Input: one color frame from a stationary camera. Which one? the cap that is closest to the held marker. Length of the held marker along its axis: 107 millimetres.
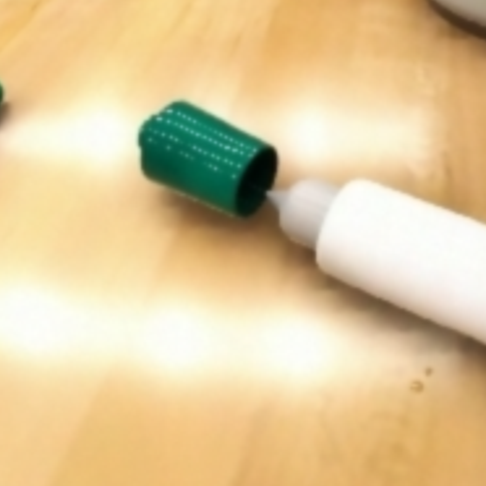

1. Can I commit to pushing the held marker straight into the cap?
No. Tilt the held marker's rear end 2 degrees down in the image, pivoting on its leading end. Shift the held marker 1.1 mm up in the image and 1.4 mm towards the camera. Then guide it straight in.

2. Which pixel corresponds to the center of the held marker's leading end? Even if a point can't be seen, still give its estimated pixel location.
(267, 193)

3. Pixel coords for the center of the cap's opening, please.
(257, 182)

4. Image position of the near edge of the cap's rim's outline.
(242, 175)

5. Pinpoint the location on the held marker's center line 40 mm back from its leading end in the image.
(468, 276)
